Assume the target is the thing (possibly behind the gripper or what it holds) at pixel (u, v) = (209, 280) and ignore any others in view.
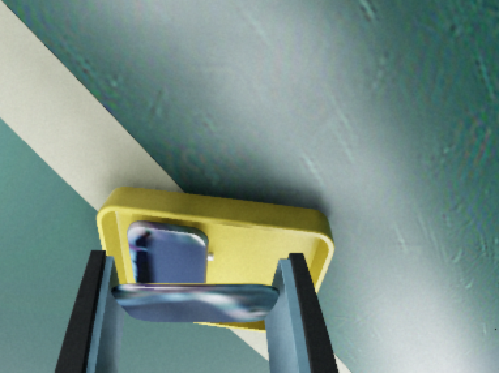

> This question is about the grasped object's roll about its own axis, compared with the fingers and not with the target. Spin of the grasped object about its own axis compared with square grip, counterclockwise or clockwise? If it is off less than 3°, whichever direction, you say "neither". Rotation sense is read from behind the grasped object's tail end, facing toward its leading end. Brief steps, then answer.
Across its leading end, its midline runs from (123,300) to (272,300)
Square in the fingers, that would run from (121,298) to (271,302)
So it's rolled about 5° counterclockwise
Final answer: Counterclockwise

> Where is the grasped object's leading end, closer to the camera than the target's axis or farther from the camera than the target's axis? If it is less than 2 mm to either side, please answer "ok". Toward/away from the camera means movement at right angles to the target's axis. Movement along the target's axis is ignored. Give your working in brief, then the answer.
Leading end at (196,301), target at (209,280)
Gap along the axis ≈ 35.3 mm
Pushed straight in, it lands at (212,224)
Its miss has a component of 56.1 px closer to the camera
Scale that way ≈ 1.73 px/mm
Offset = 56.1 / 1.73 = 32.4 mm
Final answer: Closer

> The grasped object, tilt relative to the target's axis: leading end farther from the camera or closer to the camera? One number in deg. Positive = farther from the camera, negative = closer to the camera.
-19

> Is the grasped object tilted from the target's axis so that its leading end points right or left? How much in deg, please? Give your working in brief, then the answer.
Leading end at (196,301)
10 mm back along its center line: (196,334)
If it were straight, that would be at (191,329)
The difference has a component of 5.8 px right
At about 3.48 px/mm, that's 5.8 / 3.48 = 1.7 mm
Its tail end leans asin(1.7 / 10) = 10° that way, so its leading end points left
Final answer: Left, 10°

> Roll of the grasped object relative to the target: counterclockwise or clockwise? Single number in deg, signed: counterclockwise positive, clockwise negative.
3
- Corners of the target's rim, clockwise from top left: (98,208), (333,238), (295,334), (119,308)
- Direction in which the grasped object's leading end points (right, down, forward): [0.03, -0.87, 0.49]
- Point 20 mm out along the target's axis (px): (202,319)
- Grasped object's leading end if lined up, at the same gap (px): (195,353)
